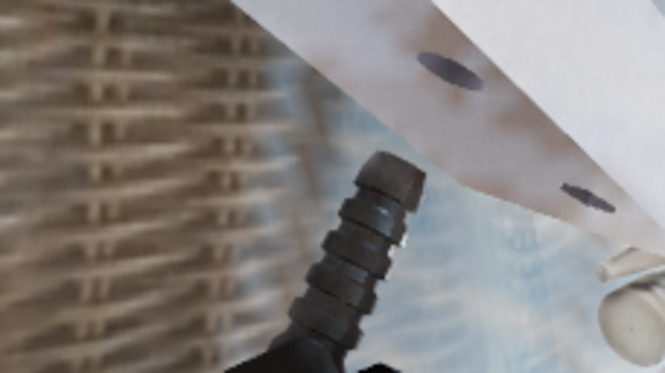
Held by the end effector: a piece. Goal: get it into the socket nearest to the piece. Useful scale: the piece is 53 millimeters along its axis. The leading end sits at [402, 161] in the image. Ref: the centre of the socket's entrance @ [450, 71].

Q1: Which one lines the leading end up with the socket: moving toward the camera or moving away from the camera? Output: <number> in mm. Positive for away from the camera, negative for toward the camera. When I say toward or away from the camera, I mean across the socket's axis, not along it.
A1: 2.1
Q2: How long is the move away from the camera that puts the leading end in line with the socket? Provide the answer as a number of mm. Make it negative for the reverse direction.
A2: 2.1
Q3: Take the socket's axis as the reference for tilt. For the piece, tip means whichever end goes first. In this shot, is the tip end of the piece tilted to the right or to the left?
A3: It's tilted to the left.
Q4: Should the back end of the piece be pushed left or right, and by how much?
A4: Left, 3°
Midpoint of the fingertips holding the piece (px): [308, 369]
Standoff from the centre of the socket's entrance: 14.2 mm
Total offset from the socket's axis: 2.1 mm
